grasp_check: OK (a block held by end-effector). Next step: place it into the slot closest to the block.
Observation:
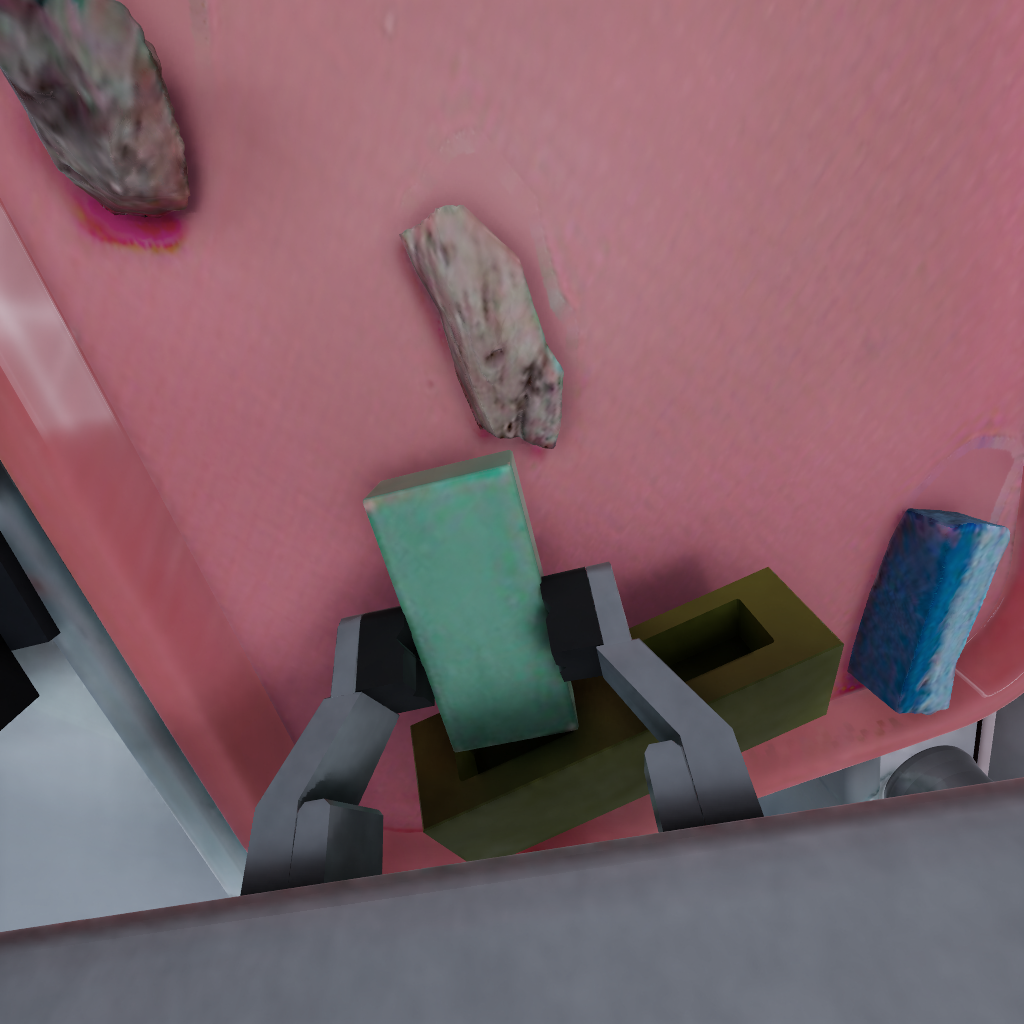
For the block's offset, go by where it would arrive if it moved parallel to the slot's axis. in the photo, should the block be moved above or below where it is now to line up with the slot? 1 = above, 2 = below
1
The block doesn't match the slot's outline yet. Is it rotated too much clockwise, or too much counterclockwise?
It's rotated too much clockwise.
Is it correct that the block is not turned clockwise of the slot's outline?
No
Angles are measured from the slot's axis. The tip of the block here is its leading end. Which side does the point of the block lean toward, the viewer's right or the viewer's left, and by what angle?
The viewer's left, 2°
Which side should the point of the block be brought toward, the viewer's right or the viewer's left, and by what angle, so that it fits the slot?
The viewer's right, 2°
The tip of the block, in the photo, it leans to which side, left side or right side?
left
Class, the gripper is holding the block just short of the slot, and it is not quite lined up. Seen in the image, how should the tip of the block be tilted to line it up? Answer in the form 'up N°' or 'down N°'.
up 23°
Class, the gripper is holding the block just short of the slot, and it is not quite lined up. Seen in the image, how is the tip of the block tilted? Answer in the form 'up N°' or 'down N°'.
down 23°
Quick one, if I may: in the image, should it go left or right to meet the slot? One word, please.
left
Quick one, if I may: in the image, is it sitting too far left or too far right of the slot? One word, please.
right
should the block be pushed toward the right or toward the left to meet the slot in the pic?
toward the left
